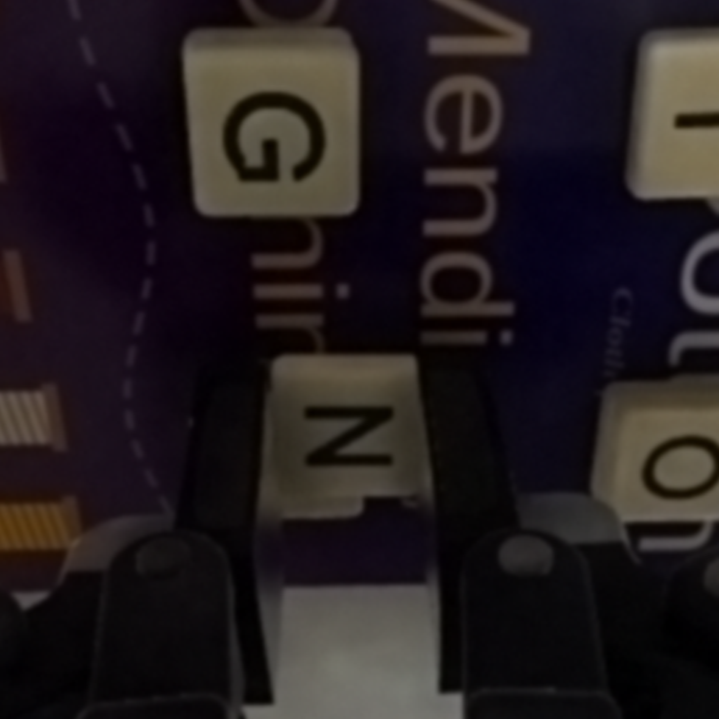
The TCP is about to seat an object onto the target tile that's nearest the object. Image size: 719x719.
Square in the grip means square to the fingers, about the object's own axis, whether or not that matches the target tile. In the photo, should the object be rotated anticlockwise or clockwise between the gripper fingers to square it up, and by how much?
It should be rotated 3° anticlockwise between the fingers.
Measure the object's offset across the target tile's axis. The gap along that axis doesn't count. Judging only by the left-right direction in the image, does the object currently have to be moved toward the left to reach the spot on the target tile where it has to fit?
Yes
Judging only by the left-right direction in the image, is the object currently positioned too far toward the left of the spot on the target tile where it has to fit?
No
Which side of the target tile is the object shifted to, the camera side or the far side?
The camera side, 12 mm.
